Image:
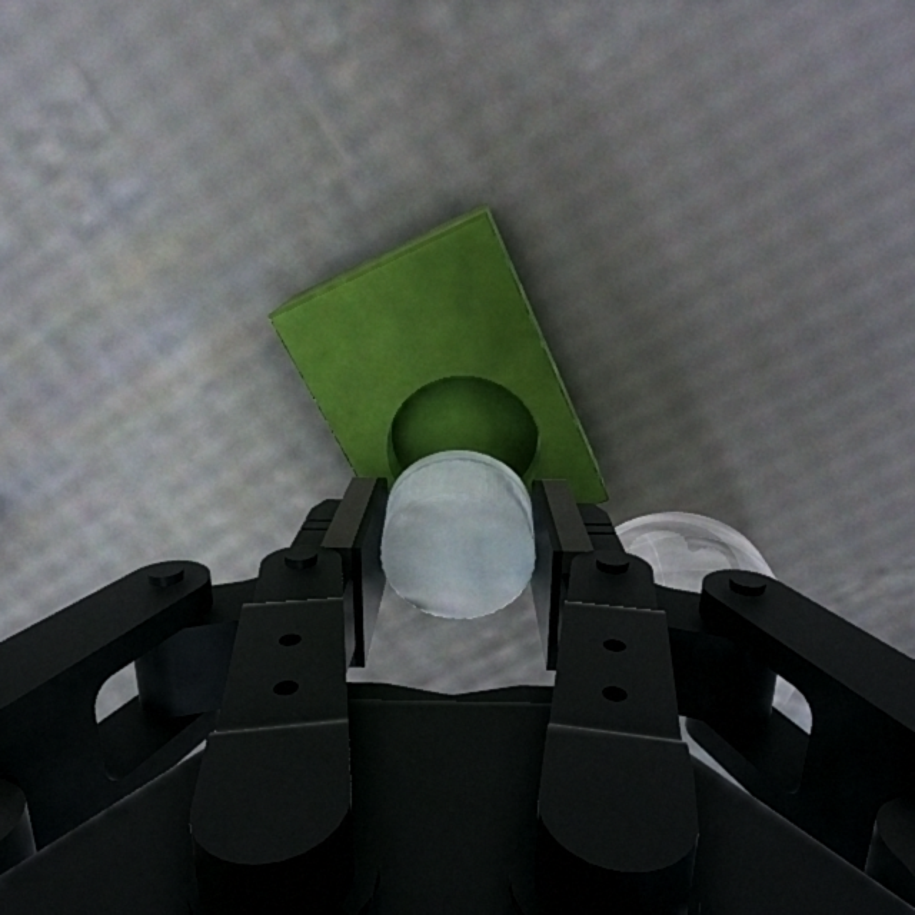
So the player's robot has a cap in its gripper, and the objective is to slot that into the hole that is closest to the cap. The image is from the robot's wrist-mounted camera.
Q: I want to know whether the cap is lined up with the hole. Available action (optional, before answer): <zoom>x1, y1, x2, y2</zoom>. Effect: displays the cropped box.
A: <zoom>240, 280, 600, 640</zoom>
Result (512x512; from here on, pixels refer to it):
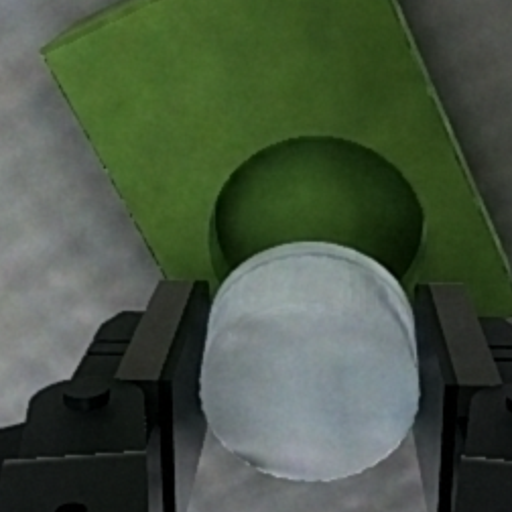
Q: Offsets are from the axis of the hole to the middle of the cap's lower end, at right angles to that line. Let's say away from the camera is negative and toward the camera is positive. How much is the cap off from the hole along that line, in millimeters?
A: -6.0 mm
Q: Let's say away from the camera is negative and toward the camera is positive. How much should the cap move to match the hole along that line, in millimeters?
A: +6.0 mm
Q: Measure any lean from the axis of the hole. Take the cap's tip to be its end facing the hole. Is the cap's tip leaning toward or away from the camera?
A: It's leaning toward the camera.
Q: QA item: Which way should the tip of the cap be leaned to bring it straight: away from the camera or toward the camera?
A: The tip should be leaned 6° away from the camera.
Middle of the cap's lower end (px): (311, 333)
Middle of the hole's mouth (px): (316, 242)
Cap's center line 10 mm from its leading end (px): (309, 372)
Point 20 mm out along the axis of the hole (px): (312, 294)
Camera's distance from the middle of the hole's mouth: 17.8 cm
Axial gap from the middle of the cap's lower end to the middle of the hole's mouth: 21.0 mm
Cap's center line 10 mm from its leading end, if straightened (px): (308, 366)
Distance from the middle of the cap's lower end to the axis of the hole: 6.0 mm
